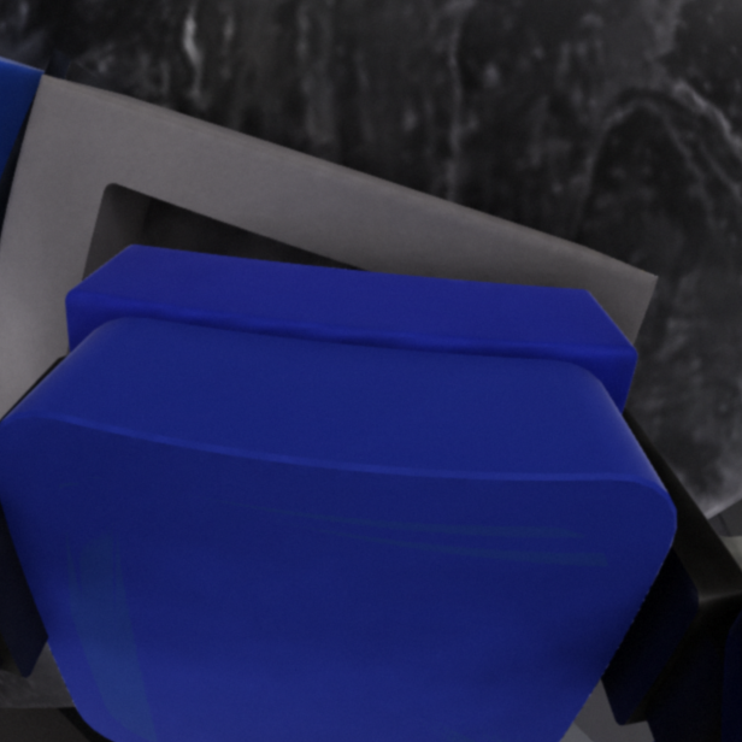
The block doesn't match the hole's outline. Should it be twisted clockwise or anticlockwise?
clockwise
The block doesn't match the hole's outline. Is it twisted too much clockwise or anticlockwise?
anticlockwise
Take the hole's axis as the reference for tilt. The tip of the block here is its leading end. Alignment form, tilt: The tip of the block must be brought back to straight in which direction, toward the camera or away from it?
The tip must be brought back 9° away from the camera.
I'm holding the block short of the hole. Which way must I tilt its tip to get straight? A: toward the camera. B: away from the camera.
B
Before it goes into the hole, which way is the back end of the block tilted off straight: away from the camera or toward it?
The back end is tilted 9° away from the camera.
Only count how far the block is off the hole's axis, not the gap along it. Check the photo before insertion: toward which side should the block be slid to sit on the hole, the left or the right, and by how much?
The left, 15.4 mm
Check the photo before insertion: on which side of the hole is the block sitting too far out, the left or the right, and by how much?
The right, 15.4 mm
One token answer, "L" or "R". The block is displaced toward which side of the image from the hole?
R
